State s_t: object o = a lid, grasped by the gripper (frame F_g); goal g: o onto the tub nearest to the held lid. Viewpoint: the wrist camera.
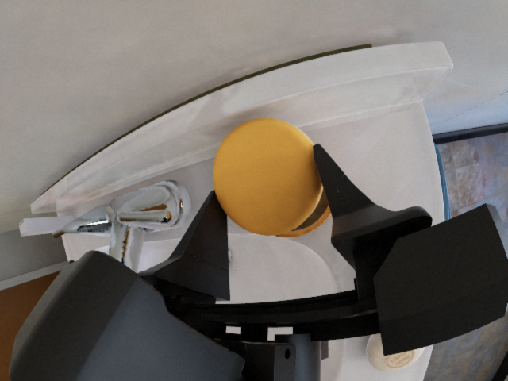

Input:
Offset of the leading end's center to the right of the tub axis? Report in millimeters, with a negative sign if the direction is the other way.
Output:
-10.0
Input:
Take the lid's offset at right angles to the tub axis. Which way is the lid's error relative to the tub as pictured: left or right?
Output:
Left
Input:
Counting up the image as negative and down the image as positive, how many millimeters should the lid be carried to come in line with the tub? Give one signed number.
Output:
+7.9 mm
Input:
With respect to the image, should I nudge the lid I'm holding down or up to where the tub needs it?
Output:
down
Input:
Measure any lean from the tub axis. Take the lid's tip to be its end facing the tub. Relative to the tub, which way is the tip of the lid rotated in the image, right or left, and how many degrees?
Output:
Right, 9 degrees
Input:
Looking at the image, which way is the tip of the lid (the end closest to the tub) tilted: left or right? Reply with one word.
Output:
right
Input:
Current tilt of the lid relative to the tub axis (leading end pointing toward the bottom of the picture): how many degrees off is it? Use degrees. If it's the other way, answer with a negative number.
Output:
-4
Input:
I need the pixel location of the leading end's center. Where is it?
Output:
(267, 176)
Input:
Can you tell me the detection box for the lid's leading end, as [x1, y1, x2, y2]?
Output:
[221, 120, 323, 231]
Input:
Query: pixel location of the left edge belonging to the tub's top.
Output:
(237, 187)
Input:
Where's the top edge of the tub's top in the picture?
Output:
(284, 137)
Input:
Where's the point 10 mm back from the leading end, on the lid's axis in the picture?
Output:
(261, 178)
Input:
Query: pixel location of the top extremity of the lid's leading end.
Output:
(265, 120)
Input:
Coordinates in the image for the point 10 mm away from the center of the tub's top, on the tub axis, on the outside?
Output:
(281, 189)
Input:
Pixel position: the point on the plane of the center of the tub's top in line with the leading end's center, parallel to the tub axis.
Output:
(270, 176)
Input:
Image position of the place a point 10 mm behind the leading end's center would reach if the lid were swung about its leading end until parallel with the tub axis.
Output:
(263, 176)
